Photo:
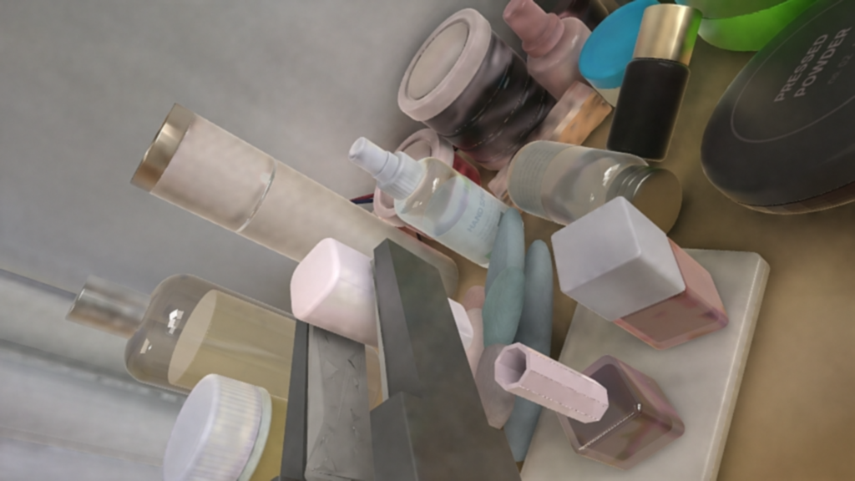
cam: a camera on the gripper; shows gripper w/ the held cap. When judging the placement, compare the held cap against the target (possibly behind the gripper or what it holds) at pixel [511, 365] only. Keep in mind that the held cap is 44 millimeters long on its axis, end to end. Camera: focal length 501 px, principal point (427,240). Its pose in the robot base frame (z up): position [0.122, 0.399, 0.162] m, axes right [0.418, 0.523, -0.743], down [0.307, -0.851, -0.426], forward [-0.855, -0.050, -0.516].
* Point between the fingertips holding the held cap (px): (366,297)
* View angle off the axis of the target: 44°
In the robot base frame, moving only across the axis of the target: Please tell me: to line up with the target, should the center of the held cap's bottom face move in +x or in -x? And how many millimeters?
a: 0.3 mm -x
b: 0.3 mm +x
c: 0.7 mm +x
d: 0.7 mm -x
d
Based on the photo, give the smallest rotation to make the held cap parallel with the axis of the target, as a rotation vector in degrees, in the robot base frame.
[1, -5, 0]
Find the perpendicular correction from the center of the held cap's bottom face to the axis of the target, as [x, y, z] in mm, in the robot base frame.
[-0.7, -0.2, 0.0]
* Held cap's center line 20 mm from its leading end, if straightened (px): (388,309)
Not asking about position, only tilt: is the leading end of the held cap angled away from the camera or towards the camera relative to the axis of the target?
Away
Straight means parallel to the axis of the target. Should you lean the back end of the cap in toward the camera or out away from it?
away
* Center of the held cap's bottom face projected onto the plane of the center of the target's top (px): (513,366)
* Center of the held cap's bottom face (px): (447,336)
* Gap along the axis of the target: 26.6 mm
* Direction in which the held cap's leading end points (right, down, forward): [0.69, 0.41, 0.59]
